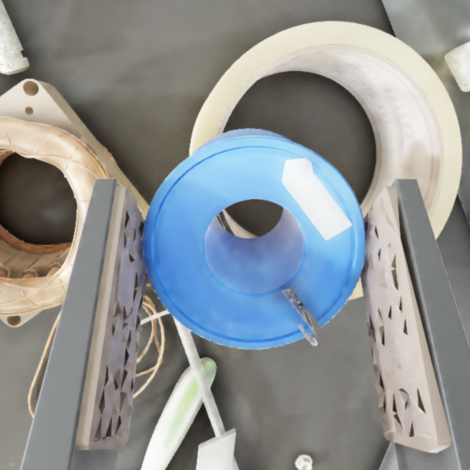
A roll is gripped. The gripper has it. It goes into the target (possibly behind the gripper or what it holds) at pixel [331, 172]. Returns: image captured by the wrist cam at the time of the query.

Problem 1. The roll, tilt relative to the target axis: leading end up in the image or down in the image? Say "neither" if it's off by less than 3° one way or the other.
neither

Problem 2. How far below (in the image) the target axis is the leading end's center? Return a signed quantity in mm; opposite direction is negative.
+9.9

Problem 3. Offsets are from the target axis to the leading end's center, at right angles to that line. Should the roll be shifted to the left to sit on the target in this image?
No

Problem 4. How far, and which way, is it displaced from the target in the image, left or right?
29.4 mm left

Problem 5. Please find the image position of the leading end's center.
(249, 205)

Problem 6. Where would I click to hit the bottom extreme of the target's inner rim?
(326, 281)

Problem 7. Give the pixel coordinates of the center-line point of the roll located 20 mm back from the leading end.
(251, 221)

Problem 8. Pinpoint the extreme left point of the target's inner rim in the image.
(215, 173)

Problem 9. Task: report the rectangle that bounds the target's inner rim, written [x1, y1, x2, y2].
[216, 50, 439, 280]

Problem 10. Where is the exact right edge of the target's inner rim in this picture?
(439, 170)

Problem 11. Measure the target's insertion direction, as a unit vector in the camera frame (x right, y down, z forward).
[-0.12, -0.20, 0.97]

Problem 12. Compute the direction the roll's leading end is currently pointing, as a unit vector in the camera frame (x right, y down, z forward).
[-0.01, -0.22, 0.97]

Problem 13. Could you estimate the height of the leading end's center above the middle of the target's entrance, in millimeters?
5.4 mm

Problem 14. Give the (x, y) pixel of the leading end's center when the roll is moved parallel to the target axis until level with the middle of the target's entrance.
(246, 202)

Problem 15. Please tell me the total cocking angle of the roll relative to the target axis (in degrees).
7°
